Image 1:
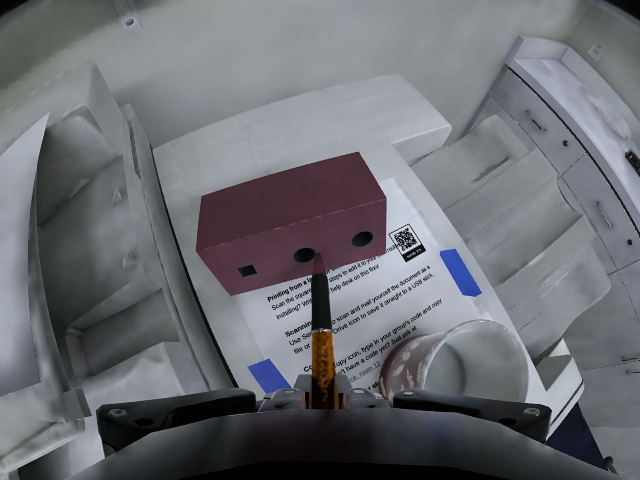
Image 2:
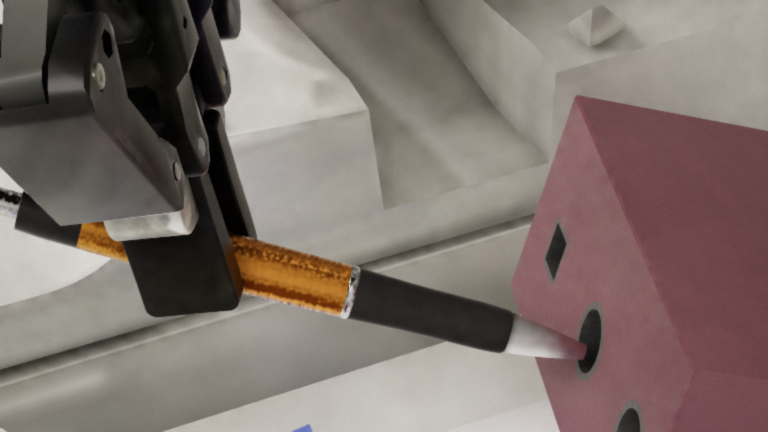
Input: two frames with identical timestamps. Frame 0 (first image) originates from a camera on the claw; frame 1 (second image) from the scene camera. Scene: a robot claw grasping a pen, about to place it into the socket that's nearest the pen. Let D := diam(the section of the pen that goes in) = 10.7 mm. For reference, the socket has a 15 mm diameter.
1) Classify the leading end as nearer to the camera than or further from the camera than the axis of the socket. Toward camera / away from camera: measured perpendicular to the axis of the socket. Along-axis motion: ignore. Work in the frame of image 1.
Nearer
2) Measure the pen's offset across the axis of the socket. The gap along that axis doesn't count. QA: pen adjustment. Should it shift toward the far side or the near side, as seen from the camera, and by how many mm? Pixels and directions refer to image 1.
Far side, 2.4 mm
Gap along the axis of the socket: 3.8 mm
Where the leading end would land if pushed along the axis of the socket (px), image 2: (600, 355)
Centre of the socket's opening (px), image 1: (304, 255)
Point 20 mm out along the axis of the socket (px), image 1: (310, 279)
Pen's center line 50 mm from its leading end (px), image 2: (372, 297)
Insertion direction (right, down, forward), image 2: [0.96, 0.16, 0.25]
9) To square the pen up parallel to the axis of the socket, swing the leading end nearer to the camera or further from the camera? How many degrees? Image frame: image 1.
0°
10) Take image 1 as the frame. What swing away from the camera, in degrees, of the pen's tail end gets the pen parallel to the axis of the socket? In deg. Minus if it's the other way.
0
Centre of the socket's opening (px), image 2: (589, 341)
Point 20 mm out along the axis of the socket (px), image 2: (507, 327)
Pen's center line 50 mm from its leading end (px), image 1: (321, 324)
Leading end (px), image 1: (318, 254)
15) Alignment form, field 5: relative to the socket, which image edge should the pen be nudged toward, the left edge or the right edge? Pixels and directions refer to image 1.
Left edge
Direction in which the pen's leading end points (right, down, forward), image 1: [-0.04, -0.76, 0.64]
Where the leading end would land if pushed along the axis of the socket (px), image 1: (317, 249)
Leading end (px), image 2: (584, 352)
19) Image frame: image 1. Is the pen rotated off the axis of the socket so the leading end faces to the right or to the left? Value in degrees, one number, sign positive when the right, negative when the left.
10
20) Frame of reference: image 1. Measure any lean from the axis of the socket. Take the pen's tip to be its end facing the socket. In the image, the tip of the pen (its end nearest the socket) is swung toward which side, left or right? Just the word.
right
